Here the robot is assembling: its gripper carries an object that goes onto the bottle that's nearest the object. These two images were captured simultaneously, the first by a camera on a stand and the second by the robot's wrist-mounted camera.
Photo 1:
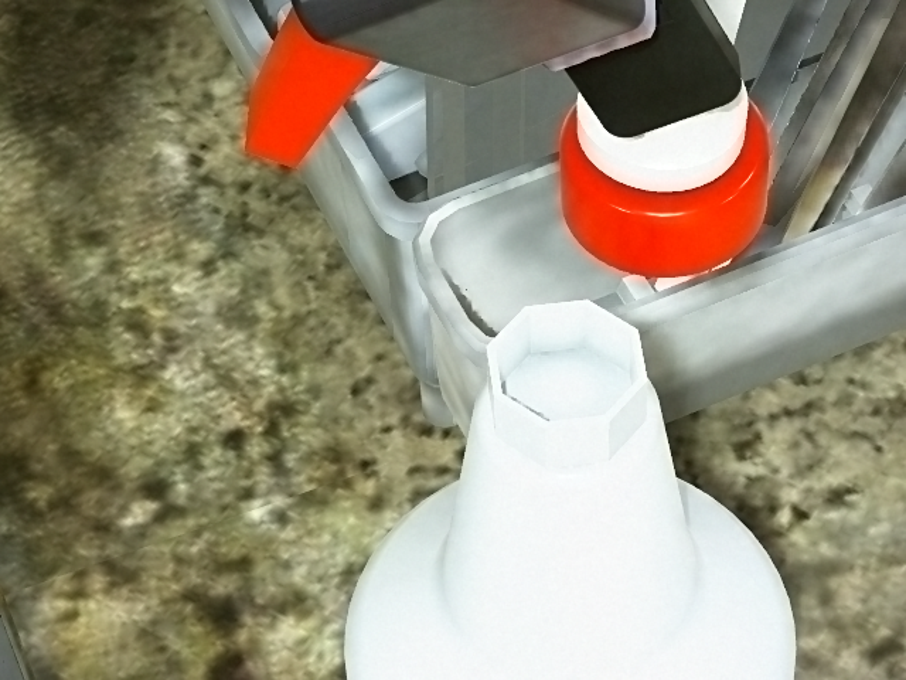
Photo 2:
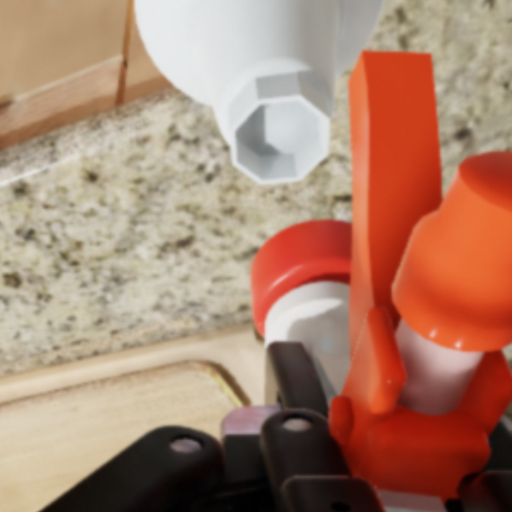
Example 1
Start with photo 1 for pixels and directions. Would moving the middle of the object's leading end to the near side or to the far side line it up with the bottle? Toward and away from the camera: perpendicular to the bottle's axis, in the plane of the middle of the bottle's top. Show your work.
Photo 1: leading end at [663, 196], bottle at [566, 363]
Photo 2: leading end at [316, 272], bottle at [279, 142]
Let g be the gap along the axis, d the offset away from photo 1's camera, and s the offset to the right in photo 1
s ≈ 15.6 mm
In photo 1 it looks 26.5 mm out along the axis: 0.6 g + 0.8 d - 0.02 s = 26.5
In photo 2 it looks 4.3 mm across the axis (right is positive): 0.97 d - 0.26 s = 4.3
Solving: g = 33.2 mm, d = 8.6 mm
Answer: Near side

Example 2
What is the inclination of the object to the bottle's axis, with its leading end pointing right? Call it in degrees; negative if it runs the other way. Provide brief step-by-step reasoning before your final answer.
Leading end at [663, 196]
10 mm back along its center line: [664, 156]
If it were straight, that would be at [665, 156]
The difference has a component of 0.7 px left
At about 6.36 px/mm, that's 0.7 / 6.36 = 0.1 mm
Its tail end leans asin(0.1 / 10) = 1° that way, so its leading end points right
Answer: 1

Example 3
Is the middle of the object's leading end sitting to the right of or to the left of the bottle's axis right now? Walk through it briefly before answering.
Leading end at [663, 196], bottle at [566, 363]
Gap along the axis ≈ 33.1 mm
Pushed straight on, it lands at [660, 322]
Its miss has a component of 93.1 px right
Scale that way ≈ 5.98 px/mm
Offset = 93.1 / 5.98 = 15.6 mm
Answer: Right
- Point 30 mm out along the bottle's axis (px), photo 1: [565, 250]
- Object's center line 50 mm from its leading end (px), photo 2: [342, 432]
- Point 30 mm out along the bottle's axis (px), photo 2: [289, 213]
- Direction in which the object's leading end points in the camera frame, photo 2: [0.03, -0.75, 0.66]
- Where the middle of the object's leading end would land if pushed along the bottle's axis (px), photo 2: [302, 192]
